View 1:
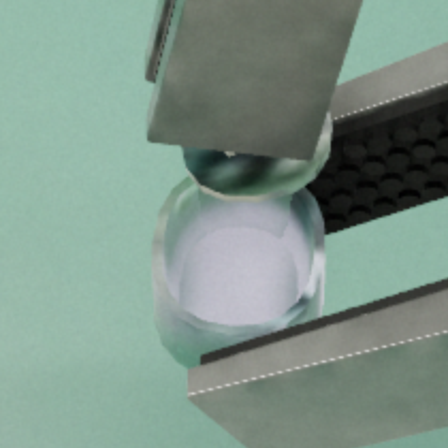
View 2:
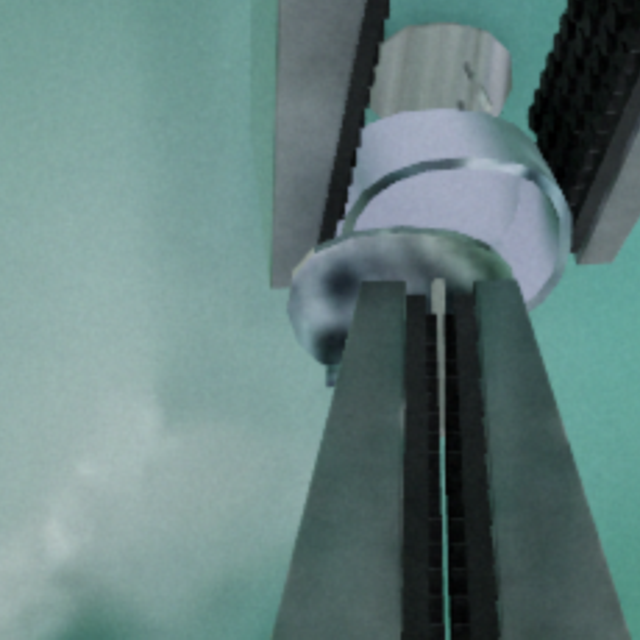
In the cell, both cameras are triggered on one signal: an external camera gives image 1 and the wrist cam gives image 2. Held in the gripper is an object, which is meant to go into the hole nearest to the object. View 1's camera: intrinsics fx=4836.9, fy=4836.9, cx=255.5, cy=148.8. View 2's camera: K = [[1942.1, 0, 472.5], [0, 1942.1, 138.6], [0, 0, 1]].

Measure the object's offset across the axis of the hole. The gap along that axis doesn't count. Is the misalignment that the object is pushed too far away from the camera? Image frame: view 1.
Yes

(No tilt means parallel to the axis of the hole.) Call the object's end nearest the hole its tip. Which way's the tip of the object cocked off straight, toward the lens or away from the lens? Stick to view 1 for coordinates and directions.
Toward

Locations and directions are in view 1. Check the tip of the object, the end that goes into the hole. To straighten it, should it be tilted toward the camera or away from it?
Away from it

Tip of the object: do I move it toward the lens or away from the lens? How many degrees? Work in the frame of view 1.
Away from the lens, 11°

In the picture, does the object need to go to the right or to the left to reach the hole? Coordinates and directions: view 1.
It needs to go to the left.

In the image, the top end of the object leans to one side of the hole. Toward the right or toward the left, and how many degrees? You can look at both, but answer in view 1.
Toward the left, 8°

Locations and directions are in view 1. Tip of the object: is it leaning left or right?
Right.

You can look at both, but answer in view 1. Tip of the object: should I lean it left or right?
Left.
